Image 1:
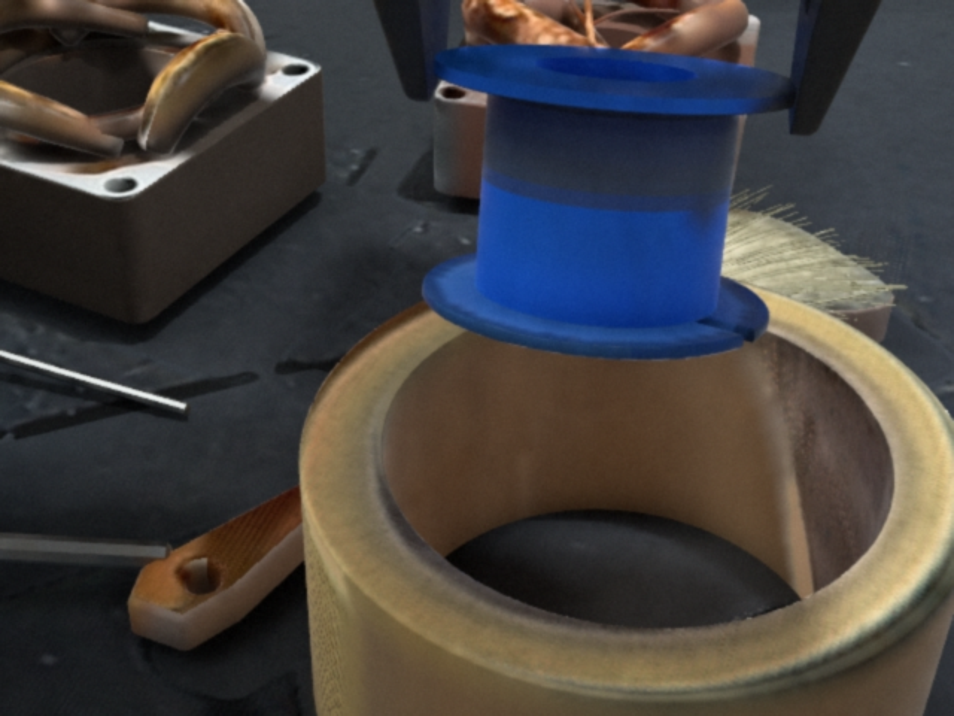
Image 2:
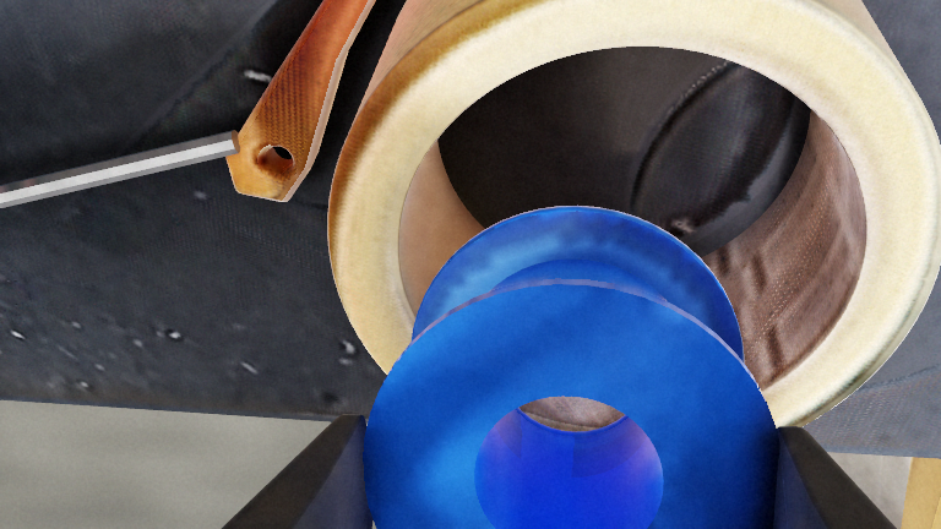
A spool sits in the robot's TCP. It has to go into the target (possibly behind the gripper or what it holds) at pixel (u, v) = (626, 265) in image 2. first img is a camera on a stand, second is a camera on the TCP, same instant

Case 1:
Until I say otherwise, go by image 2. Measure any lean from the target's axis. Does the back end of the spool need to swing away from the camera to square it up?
Yes
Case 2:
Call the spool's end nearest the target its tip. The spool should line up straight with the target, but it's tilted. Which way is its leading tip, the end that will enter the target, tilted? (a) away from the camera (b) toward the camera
a
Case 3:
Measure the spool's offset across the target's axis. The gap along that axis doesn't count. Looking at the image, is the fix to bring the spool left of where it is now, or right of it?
The fix is to bring it right.
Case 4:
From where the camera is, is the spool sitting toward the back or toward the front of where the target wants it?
back
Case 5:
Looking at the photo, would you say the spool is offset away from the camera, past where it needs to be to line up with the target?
Yes
